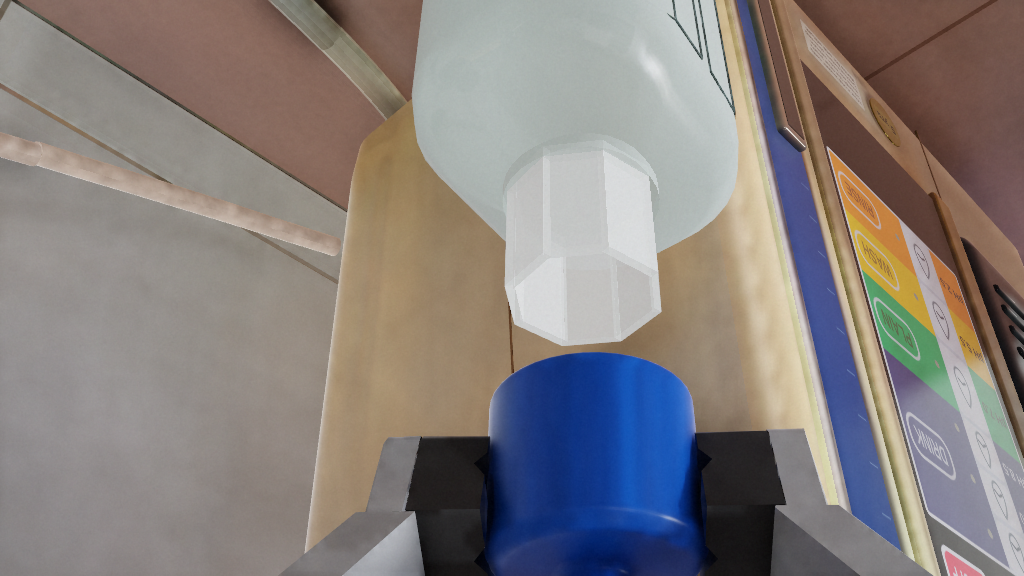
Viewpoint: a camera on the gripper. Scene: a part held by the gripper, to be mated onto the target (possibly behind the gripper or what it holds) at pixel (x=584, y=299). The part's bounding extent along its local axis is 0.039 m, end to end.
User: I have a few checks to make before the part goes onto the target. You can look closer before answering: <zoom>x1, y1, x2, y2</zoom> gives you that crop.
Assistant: <zoom>310, 126, 760, 576</zoom>
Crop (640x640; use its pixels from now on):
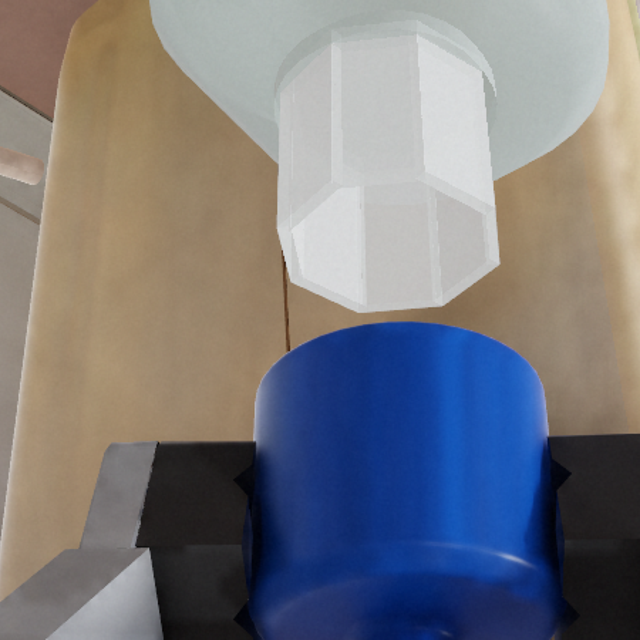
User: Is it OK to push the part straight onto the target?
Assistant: Not yet. Move the part 8 mm to the near side. Then push it straight on.
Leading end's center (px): [398, 399]
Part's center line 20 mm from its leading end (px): [405, 584]
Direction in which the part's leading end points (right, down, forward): [0.02, -0.79, 0.62]
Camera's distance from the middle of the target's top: 15.3 cm
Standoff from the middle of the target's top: 14 mm
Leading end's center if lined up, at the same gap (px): [393, 355]
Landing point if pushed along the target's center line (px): [394, 291]
